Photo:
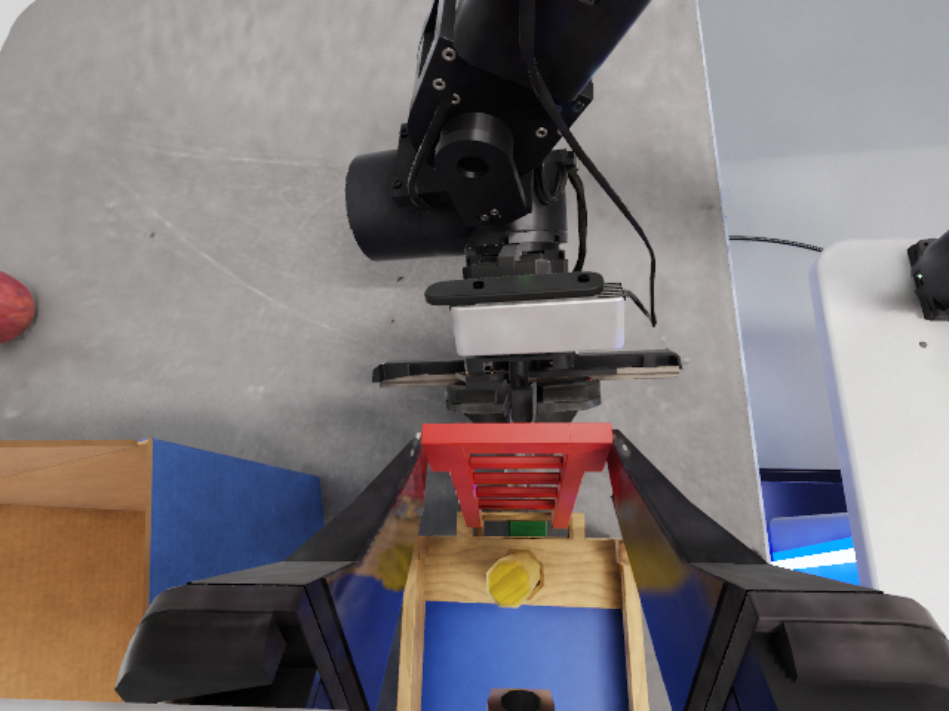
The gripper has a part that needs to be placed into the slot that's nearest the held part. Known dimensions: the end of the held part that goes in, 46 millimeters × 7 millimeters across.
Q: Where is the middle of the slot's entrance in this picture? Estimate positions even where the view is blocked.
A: [519, 527]

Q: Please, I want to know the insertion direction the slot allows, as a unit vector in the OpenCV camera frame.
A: [0.17, 0.32, 0.93]

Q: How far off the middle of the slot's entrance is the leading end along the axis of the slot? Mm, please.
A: Hard to tell from nearly end-on: about 0 to 21 mm. A look from the side would settle it.

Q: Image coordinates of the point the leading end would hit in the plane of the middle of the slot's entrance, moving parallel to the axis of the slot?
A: [518, 523]

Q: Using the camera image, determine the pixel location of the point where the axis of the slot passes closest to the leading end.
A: [517, 527]

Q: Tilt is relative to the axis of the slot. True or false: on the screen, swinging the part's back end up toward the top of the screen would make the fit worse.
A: True

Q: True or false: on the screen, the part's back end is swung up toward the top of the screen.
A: True

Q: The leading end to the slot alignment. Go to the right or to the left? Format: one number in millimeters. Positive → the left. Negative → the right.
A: -0.5

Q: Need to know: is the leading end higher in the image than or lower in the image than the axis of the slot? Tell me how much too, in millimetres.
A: Higher, 1.7 mm

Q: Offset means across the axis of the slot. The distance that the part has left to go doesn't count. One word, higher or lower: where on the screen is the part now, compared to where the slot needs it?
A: higher
